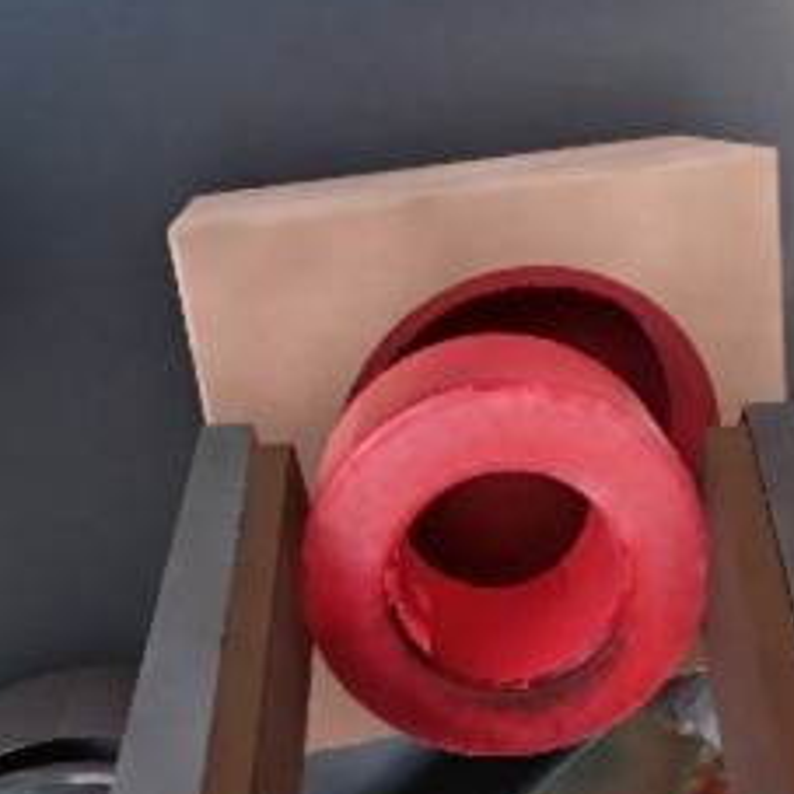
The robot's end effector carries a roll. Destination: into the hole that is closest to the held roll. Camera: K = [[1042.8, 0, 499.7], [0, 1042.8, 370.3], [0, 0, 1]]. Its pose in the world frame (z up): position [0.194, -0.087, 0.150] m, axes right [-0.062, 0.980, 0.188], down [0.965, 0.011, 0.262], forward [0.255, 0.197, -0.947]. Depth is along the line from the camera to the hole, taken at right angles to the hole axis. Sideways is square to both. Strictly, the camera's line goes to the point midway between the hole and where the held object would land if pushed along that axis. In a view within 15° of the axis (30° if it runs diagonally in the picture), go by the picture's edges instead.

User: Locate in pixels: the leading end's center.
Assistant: [494, 501]
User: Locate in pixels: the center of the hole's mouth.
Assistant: [533, 461]
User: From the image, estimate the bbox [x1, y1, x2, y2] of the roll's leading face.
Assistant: [318, 331, 667, 656]
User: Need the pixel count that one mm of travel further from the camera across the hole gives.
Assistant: 9.6
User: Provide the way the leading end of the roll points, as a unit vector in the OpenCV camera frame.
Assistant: [-0.07, -0.27, 0.96]
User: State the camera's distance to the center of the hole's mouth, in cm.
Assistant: 10.0 cm
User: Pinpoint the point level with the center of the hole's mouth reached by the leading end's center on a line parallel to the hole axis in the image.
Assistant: [481, 472]
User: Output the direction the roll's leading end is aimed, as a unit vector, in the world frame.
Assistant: [-0.01, 0.11, -0.99]
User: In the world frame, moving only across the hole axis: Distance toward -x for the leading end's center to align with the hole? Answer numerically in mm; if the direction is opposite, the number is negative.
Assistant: 1.1
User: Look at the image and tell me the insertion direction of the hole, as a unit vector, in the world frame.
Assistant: [0.00, 0.00, -1.00]
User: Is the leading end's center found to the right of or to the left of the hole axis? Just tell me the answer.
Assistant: left
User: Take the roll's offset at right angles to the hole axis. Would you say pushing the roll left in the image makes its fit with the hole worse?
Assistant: Yes
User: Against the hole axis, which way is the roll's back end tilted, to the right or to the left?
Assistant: left
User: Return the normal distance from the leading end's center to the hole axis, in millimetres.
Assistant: 5.1 mm
